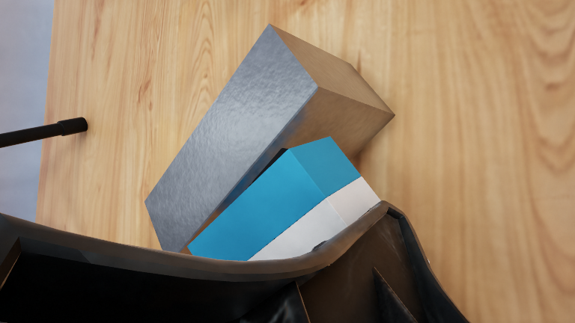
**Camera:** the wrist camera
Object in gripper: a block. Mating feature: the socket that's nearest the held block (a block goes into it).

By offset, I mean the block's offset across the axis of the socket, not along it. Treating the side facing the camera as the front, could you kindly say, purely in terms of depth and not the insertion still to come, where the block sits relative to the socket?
In front of it
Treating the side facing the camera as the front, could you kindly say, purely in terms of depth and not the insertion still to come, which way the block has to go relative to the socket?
Toward the back
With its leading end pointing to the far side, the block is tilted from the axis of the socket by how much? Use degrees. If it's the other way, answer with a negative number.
-17
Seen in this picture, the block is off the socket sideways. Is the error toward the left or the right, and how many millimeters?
Toward the left, 1.2 mm
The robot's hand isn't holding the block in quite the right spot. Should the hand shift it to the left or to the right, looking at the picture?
It should shift it to the right.
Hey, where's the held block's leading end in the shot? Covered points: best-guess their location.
[257, 192]
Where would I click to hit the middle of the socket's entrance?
[264, 198]
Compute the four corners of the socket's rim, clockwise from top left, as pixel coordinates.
[281, 147], [329, 155], [251, 236], [200, 241]
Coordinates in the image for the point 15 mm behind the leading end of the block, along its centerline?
[280, 223]
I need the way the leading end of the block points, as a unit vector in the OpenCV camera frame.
[-0.59, -0.79, 0.19]
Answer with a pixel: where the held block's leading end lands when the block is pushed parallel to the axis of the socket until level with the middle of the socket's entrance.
[245, 171]
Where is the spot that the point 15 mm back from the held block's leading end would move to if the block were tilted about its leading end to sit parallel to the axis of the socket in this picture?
[274, 224]
